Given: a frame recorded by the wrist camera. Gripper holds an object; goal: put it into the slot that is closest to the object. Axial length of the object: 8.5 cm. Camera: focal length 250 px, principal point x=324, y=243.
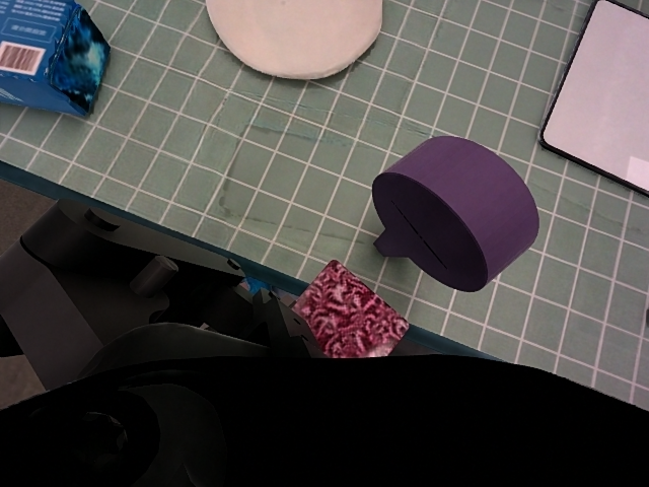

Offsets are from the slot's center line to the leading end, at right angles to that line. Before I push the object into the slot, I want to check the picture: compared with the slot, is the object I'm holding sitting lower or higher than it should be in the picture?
lower

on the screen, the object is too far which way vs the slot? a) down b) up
a

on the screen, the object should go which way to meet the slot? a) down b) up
b

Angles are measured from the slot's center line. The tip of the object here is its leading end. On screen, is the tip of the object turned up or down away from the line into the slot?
up

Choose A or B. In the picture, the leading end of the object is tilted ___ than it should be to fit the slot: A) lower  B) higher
B

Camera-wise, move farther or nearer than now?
Farther

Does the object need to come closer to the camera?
No.

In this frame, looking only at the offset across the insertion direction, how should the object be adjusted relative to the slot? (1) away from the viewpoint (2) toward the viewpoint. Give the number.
1
